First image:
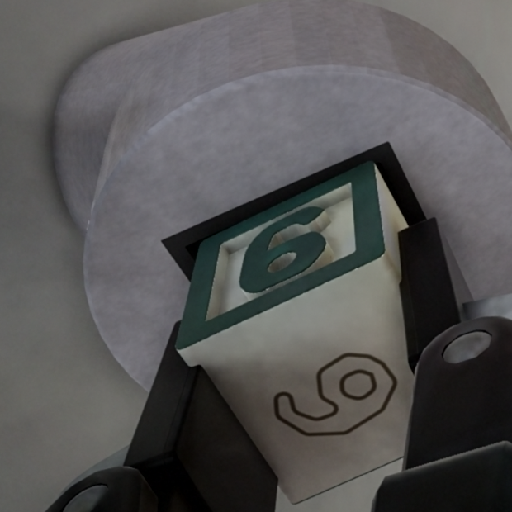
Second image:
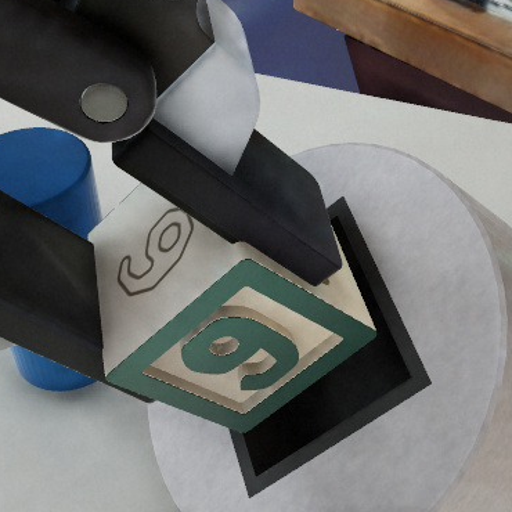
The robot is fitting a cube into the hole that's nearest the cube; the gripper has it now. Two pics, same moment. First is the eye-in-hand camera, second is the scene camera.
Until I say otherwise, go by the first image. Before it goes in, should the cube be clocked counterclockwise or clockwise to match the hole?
clockwise
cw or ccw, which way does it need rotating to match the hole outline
cw
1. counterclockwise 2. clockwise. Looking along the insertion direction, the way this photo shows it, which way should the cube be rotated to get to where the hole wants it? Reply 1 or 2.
2
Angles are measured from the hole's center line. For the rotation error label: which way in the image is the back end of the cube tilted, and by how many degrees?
Left, 3°
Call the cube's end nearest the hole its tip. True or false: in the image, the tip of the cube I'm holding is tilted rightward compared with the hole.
True
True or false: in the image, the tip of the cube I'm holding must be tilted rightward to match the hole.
False
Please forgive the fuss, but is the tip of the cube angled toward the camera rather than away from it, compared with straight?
No
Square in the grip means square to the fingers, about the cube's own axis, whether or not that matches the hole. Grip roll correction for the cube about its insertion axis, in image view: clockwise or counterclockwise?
clockwise
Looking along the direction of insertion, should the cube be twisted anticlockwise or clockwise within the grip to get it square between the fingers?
clockwise
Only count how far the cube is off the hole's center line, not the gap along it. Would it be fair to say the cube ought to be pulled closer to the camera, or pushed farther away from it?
pushed
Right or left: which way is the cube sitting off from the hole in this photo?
right
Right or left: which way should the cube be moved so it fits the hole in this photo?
left
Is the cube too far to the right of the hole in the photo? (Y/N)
Y
